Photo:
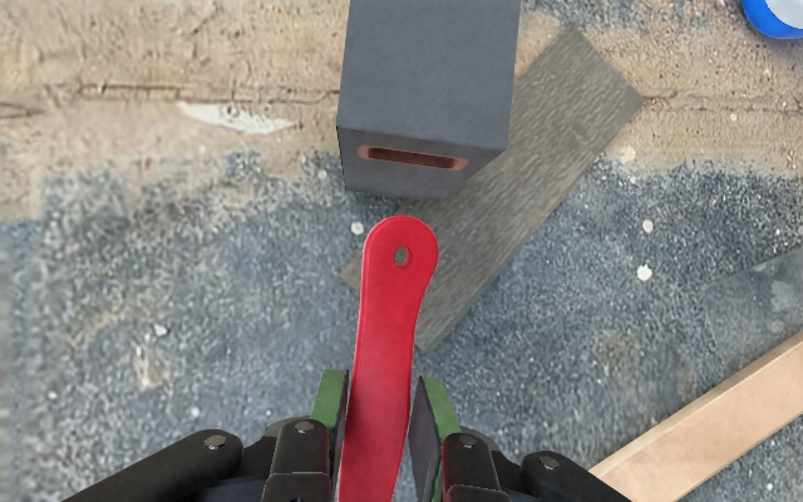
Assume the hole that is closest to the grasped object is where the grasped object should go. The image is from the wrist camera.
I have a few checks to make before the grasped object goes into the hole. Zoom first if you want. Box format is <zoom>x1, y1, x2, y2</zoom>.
<zoom>210, 2, 710, 502</zoom>
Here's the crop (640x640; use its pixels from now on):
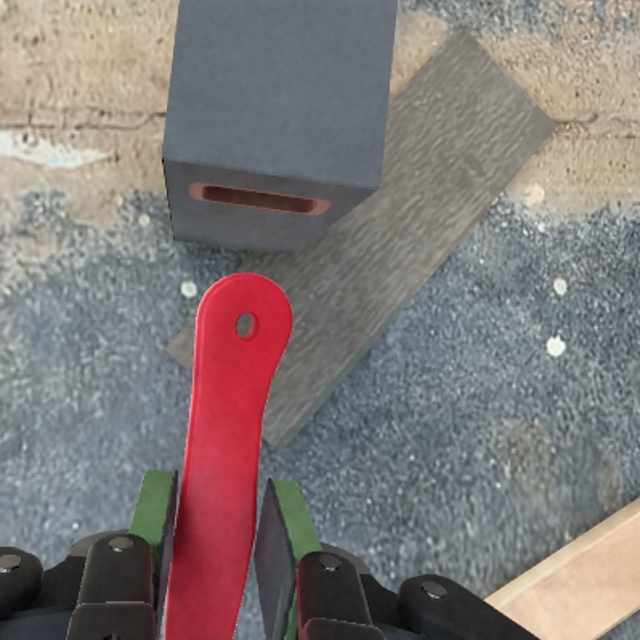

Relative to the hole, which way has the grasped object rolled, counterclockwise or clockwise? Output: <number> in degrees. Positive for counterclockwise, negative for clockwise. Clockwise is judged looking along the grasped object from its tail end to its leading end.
-5

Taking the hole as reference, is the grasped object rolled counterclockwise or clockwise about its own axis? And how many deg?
clockwise, 5°

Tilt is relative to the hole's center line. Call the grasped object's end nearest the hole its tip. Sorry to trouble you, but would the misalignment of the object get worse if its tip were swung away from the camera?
No

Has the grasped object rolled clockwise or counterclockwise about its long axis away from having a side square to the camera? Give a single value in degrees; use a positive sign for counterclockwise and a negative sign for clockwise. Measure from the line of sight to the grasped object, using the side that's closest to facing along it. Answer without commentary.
-11

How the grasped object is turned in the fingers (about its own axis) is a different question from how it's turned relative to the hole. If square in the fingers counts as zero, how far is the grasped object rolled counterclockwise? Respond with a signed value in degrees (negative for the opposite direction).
-7

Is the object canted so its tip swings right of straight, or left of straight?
Right

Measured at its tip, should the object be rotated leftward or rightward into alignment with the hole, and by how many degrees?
Leftward, 2°

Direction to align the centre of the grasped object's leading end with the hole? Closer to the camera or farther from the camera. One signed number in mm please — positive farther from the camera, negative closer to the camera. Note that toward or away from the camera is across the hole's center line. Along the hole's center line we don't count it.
+2.8

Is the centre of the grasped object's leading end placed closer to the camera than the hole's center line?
yes
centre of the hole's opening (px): x=259, y=200
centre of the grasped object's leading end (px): x=252, y=273
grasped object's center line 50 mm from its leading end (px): x=227, y=455
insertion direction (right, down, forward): [0.11, -0.99, 0.05]
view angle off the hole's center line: 74°
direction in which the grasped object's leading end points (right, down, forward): [0.14, -0.99, -0.06]
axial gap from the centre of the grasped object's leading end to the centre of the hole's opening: 20.7 mm
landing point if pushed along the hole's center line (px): x=260, y=197
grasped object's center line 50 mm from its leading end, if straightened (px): x=232, y=461
